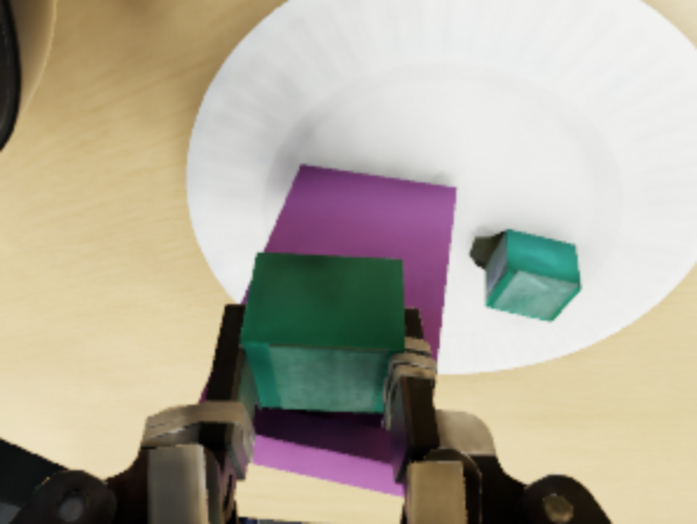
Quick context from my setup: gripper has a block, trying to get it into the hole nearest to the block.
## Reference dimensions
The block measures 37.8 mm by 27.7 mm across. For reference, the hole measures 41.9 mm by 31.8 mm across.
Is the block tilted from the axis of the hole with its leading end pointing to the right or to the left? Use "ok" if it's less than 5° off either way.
ok
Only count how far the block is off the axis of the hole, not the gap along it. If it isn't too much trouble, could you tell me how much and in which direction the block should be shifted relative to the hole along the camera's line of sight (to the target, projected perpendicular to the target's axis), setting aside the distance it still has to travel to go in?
1.7 mm away from the camera
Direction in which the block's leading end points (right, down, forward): [-0.03, 0.51, 0.86]
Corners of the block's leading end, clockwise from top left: (269, 329), (385, 335), (386, 416), (258, 410)
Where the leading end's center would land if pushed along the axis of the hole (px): (325, 376)
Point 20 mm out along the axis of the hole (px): (324, 336)
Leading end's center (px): (325, 371)
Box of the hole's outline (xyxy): [246, 320, 397, 430]
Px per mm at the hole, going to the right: 3.1
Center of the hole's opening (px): (325, 371)
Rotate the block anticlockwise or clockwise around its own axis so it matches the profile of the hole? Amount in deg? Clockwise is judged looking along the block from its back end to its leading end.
Clockwise, 10°
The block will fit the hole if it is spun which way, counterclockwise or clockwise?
clockwise
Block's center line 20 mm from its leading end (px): (325, 338)
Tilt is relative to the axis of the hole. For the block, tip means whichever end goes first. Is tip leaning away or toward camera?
away
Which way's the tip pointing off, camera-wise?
Away from the camera.
